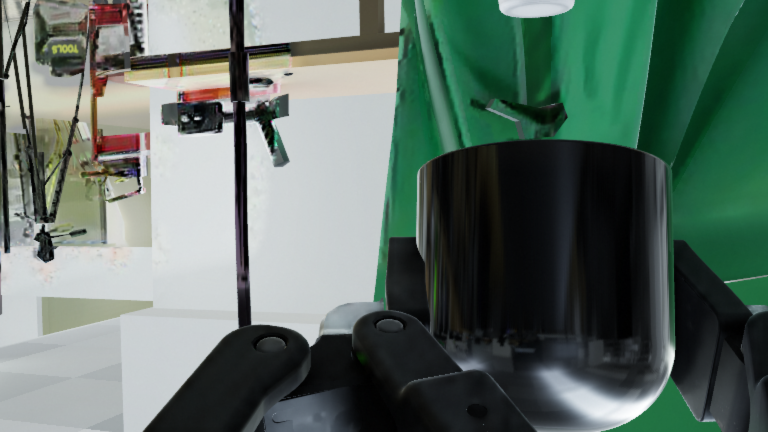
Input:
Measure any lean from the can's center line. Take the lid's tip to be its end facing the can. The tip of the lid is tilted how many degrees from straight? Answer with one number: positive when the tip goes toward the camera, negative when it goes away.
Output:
-15°
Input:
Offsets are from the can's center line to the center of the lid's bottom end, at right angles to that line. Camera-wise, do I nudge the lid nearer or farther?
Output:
nearer
